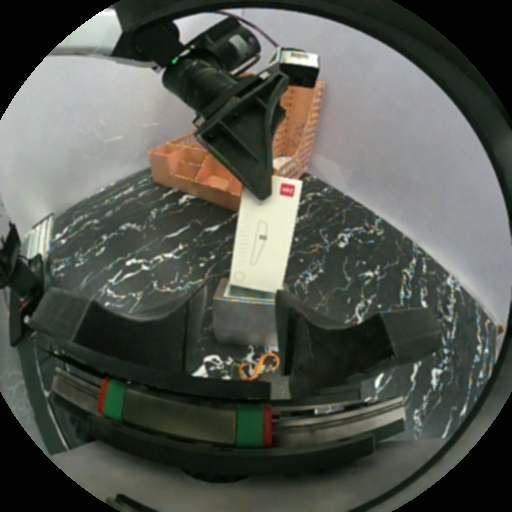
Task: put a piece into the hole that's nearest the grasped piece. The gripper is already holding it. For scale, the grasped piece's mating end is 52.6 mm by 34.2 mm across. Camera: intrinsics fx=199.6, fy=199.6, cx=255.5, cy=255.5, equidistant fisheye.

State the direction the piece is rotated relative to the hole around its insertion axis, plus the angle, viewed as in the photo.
clockwise, 8°

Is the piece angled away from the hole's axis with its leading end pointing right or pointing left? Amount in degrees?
left, 3°

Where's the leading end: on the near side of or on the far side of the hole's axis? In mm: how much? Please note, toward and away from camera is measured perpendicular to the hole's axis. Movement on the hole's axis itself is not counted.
Hard to tell from this view: somewhere between 5 mm to the far side and 17 mm to the far side. A closer look or another angle would help.

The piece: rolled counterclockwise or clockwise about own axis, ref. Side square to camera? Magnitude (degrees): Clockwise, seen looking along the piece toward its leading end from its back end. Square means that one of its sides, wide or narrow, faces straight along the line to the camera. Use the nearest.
clockwise, 3°
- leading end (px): [256, 283]
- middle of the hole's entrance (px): [255, 290]
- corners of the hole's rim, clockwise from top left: [231, 282], [279, 286], [284, 300], [227, 295]
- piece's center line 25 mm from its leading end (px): [260, 261]
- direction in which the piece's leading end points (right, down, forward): [-0.16, 0.95, 0.25]
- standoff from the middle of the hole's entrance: 6 mm
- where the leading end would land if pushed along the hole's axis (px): [255, 288]
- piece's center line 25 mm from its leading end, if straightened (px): [258, 261]
